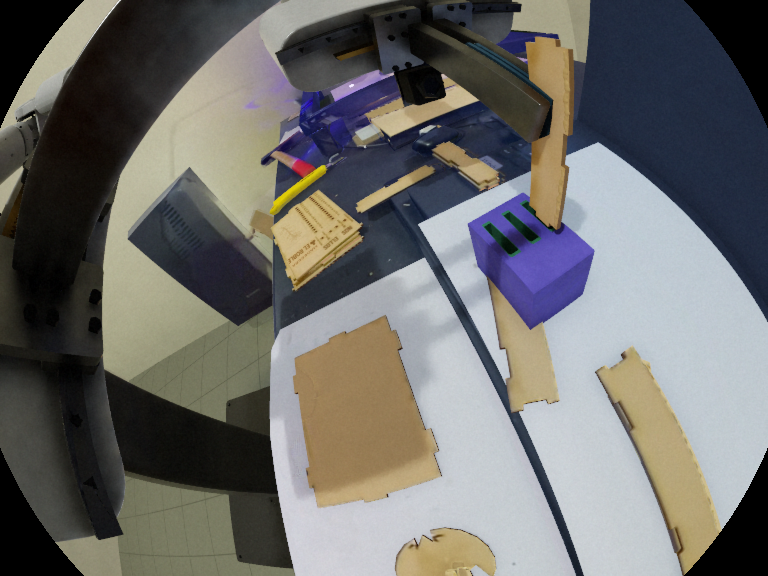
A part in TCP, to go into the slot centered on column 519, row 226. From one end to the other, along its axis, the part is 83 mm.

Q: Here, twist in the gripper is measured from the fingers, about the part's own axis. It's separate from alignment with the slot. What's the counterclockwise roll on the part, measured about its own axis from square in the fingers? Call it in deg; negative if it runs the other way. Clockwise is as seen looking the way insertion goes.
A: -4
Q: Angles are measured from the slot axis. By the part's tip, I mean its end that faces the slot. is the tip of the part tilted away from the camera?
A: no
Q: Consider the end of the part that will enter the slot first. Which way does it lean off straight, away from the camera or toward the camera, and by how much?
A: Toward the camera, 4°
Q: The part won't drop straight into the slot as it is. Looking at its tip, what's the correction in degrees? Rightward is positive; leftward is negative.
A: +6°
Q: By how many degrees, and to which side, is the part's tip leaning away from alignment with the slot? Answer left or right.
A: 6 degrees, left
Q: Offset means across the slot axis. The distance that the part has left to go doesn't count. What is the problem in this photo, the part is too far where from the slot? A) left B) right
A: B
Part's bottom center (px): [543, 220]
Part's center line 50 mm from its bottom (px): [550, 122]
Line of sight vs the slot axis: 45°
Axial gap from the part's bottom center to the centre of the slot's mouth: 3.2 mm
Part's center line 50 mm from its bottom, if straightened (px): [539, 125]
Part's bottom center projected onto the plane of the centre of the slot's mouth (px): [543, 225]
